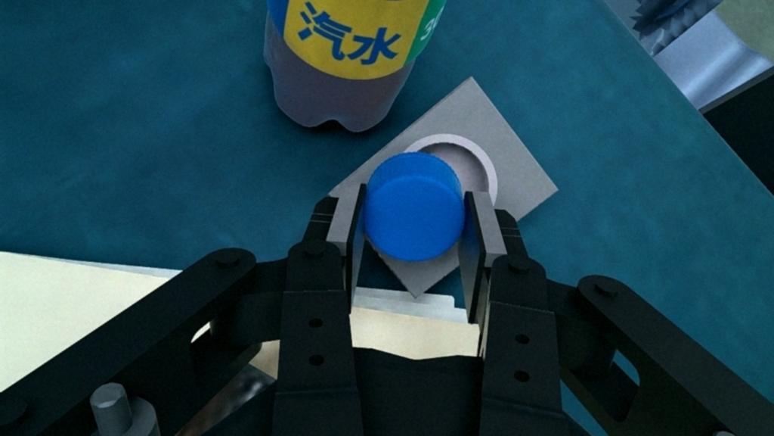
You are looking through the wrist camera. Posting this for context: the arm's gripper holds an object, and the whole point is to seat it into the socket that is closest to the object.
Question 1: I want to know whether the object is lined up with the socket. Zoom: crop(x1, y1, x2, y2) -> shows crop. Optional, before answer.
crop(250, 120, 500, 370)
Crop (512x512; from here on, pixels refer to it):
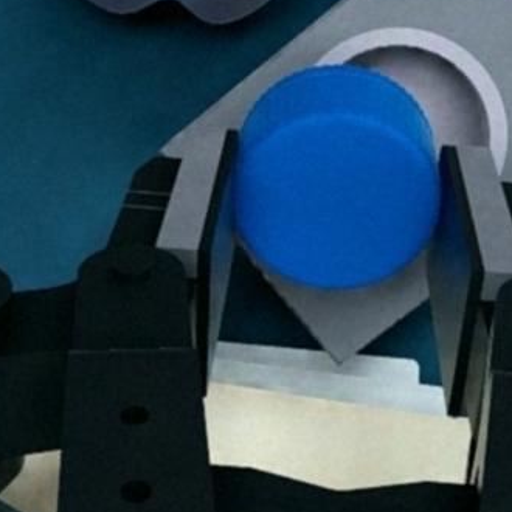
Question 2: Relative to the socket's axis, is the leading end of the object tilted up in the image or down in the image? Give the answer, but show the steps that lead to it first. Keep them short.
Leading end at (335, 154)
10 mm back along its center line: (336, 185)
If it were straight, that would be at (336, 164)
The difference has a component of 21.5 px down in the image
At about 6.62 px/mm, that's 21.5 / 6.62 = 3.2 mm
Its back end leans asin(3.2 / 10) = 19° that way, so its leading end points up in the image
Answer: Up
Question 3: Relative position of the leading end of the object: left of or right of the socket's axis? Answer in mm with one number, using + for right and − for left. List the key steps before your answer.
Leading end at (335, 154), socket at (396, 139)
Gap along the axis ≈ 15.0 mm
Pushed straight in, it lands at (334, 141)
Its miss has a component of 61.5 px left
Scale that way ≈ 5.86 px/mm
Offset = 61.5 / 5.86 = 10.5 mm
Answer: -10.5
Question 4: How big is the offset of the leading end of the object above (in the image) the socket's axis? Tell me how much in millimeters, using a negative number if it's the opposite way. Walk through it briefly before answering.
Leading end at (335, 154), socket at (396, 139)
Gap along the axis ≈ 15.0 mm
Pushed straight in, it lands at (334, 141)
Its miss has a component of 2.5 px down in the image
Scale that way ≈ 5.81 px/mm
Offset = 2.5 / 5.81 = 0.4 mm
Answer: -0.4
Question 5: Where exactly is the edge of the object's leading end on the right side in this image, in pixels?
(434, 155)
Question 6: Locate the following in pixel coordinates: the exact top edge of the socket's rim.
(398, 45)
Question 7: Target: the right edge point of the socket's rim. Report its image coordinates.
(490, 139)
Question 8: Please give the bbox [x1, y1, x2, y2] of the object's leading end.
[237, 63, 434, 237]
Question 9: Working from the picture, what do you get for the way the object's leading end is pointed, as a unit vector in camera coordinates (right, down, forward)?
[0.04, -0.50, 0.87]
